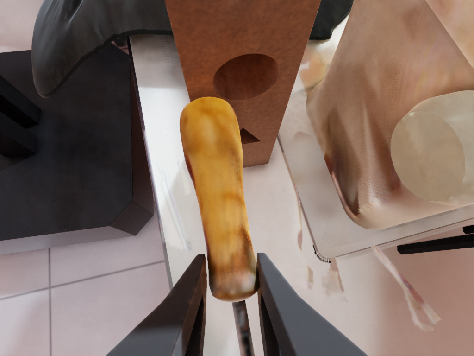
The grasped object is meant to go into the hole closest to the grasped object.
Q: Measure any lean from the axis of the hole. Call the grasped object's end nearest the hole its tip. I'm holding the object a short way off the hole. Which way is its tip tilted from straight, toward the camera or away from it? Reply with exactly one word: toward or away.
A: toward
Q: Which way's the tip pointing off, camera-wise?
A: Toward the camera.
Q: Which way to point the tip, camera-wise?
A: Away from the camera.
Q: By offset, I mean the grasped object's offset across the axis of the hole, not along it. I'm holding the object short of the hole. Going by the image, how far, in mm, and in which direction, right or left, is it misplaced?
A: 20.1 mm, left
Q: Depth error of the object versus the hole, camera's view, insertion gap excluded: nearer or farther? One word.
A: farther
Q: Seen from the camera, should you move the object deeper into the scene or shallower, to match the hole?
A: Shallower
